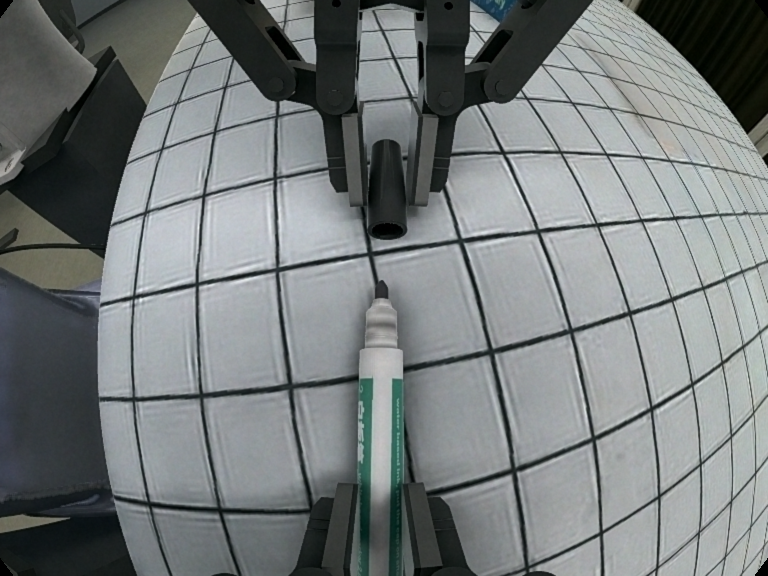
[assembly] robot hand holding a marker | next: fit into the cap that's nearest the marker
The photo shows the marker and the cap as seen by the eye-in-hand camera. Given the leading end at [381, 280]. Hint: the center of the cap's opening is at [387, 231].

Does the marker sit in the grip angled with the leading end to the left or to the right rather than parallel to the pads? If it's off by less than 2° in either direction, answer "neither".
neither

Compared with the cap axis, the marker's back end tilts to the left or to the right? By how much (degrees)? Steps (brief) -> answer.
Leading end at [381, 280]
50 mm back along its center line: [380, 420]
If it were straight, that would be at [382, 420]
The difference has a component of 1.6 px to the left
At about 2.98 px/mm, that's 1.6 / 2.98 = 0.5 mm
Its back end leans asin(0.5 / 50) = 1° that way, so its leading end points to the right
Final answer: 1° left

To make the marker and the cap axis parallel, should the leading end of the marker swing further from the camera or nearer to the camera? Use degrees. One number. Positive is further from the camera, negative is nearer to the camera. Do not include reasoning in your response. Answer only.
-1

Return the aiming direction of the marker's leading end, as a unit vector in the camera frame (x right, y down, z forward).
[0.00, -0.94, 0.33]

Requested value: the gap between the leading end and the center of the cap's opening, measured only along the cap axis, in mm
19.4

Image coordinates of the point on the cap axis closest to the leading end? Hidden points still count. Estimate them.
[387, 278]

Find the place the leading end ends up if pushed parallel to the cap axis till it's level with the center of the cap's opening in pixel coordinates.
[381, 233]

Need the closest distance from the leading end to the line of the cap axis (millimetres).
3.2
